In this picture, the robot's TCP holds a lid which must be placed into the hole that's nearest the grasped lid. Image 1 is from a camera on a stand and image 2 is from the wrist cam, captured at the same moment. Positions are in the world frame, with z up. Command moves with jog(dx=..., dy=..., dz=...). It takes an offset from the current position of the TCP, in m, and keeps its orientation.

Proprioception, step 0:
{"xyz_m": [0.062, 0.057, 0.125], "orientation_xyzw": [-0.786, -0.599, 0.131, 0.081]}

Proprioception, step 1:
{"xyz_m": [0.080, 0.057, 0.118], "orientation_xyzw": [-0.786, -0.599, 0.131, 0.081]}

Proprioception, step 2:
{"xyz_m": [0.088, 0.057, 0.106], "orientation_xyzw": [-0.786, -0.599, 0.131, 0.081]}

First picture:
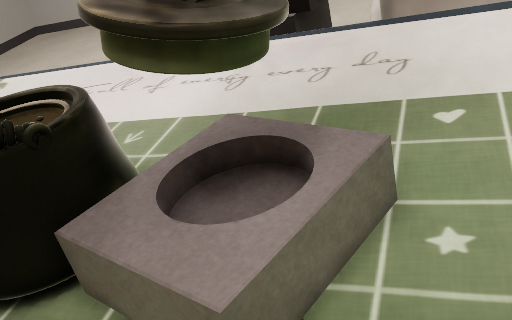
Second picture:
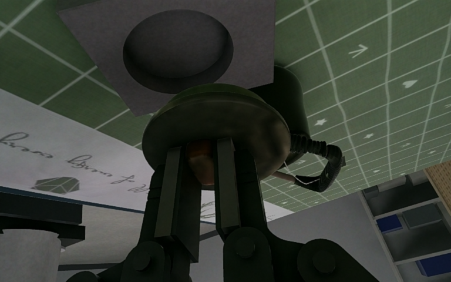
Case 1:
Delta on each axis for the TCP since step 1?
[0.008, 0.000, -0.012]
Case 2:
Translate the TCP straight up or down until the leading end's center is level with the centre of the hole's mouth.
jog(dx=0.000, dy=0.000, dz=-0.055)
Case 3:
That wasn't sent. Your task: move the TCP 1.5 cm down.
jog(dx=0.000, dy=0.000, dz=-0.015)
